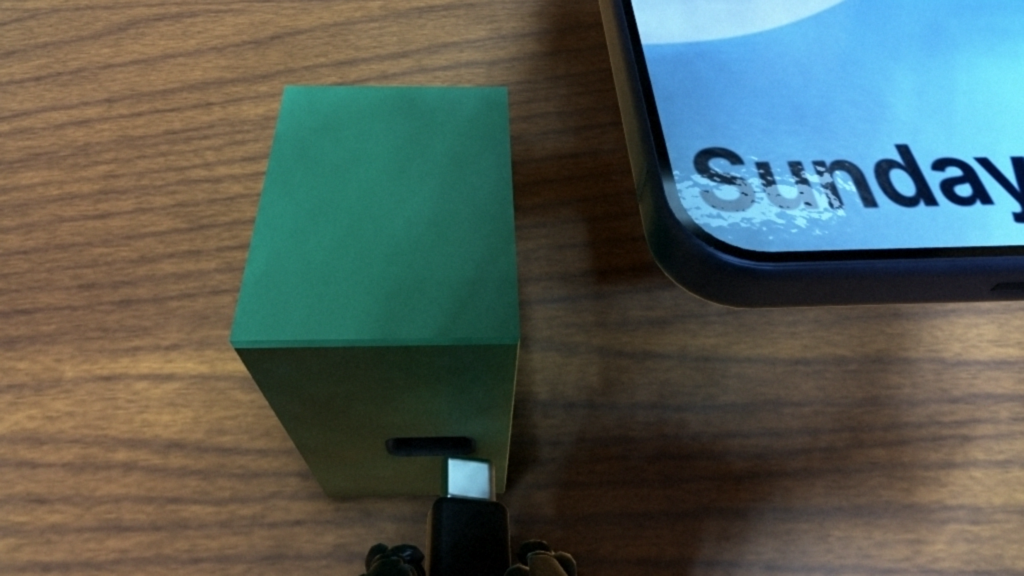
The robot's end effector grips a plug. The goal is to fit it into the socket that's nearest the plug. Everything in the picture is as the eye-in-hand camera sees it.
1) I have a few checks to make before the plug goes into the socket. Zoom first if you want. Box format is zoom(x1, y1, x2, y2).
zoom(320, 316, 580, 576)
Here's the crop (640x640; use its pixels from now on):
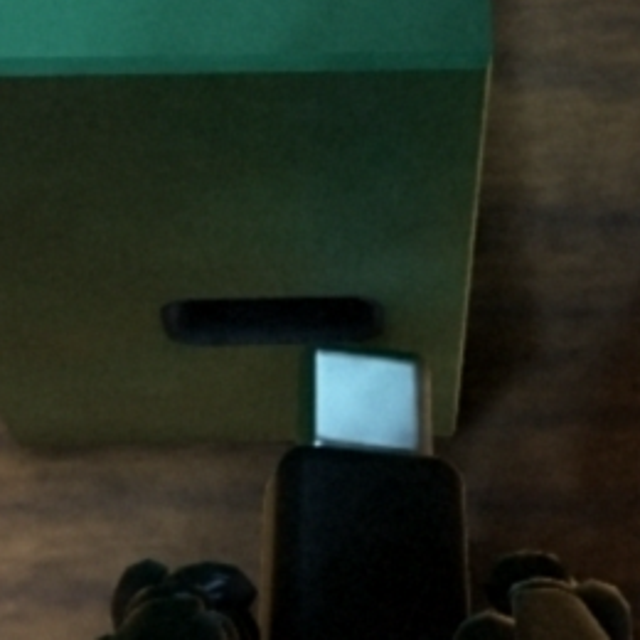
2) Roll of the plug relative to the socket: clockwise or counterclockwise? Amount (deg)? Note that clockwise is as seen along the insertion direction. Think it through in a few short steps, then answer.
Across its leading end, its midline runs from [299, 342] to [427, 357]
Matched to the socket, that would run from [298, 351] to [430, 348]
So it's rolled about 15° clockwise
Answer: 15° clockwise
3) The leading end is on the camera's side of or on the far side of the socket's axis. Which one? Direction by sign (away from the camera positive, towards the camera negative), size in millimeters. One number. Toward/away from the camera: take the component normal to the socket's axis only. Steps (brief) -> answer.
Leading end at [364, 350], socket at [273, 321]
Gap along the axis ≈ 2.5 mm
Pushed straight in, it lands at [364, 311]
Its miss has a component of 9.8 px towards the camera
Scale that way ≈ 5.74 px/mm
Offset = 9.8 / 5.74 = 1.7 mm
Answer: -1.7
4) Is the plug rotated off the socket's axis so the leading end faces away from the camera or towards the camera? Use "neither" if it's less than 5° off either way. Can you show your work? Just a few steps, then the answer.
If it were straight, the plug would be seen about 70° from end-on
It's seen about 60° from end-on
Its rear end leans 70 - 60 = 10° towards the camera, so its leading end points away from the camera
Answer: away
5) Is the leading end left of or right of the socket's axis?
right
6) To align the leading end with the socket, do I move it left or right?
left
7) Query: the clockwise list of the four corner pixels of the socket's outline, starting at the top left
[165, 301], [373, 296], [375, 340], [179, 345]
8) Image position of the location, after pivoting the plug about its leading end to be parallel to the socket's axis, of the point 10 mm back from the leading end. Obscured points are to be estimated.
[364, 515]
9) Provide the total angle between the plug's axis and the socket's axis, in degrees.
10
